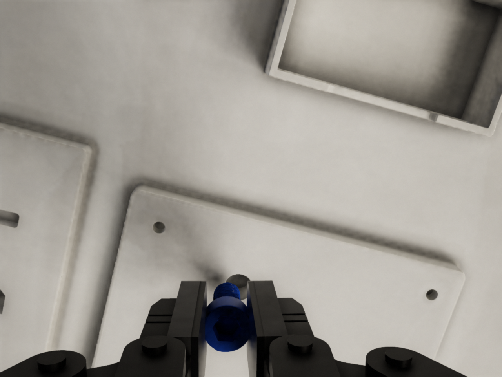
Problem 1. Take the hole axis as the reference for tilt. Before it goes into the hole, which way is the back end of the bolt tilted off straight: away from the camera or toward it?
The back end is tilted 7° toward the camera.
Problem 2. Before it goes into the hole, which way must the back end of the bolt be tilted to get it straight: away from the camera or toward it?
The back end must be tilted 7° away from the camera.
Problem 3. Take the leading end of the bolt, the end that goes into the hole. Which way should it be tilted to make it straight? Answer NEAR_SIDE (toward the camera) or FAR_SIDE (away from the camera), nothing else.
NEAR_SIDE
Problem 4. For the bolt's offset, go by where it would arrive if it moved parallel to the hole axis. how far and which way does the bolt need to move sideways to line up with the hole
4 mm right
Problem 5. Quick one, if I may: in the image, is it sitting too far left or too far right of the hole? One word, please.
left
